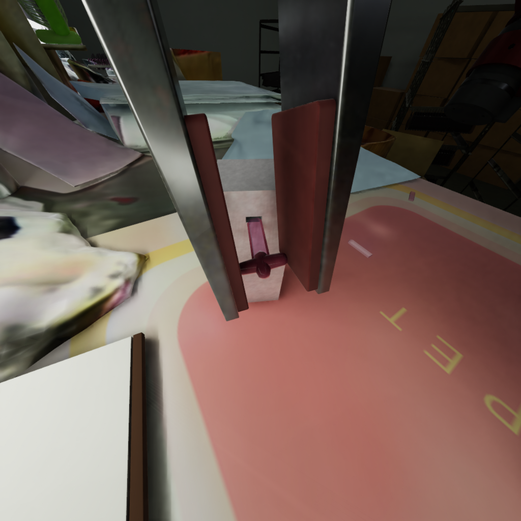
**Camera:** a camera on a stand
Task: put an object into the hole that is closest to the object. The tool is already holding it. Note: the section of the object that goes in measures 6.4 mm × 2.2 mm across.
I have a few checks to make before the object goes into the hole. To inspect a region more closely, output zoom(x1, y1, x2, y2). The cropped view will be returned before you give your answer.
zoom(200, 190, 300, 290)
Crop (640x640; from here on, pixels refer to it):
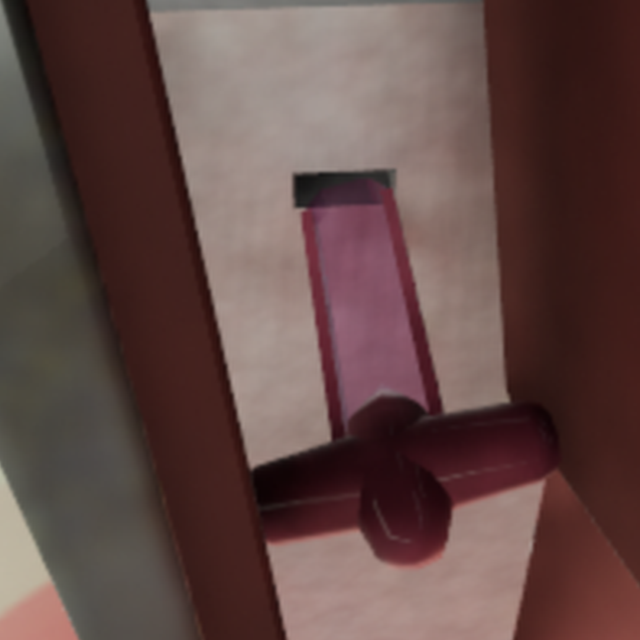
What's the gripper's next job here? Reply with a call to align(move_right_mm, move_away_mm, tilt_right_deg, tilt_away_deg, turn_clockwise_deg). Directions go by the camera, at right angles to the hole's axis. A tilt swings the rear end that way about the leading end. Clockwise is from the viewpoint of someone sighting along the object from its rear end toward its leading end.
align(-0.1, 0.1, -1, 0, 14)
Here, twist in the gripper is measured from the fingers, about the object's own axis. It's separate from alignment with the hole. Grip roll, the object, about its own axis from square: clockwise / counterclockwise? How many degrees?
10° counterclockwise
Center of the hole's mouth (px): (344, 188)
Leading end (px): (346, 195)
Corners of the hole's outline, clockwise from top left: (292, 173), (396, 169), (394, 203), (293, 208)
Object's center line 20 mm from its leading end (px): (384, 402)
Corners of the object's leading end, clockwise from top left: (303, 193), (382, 172), (389, 196), (311, 216)
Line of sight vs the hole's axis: 36°
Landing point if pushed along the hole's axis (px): (345, 187)
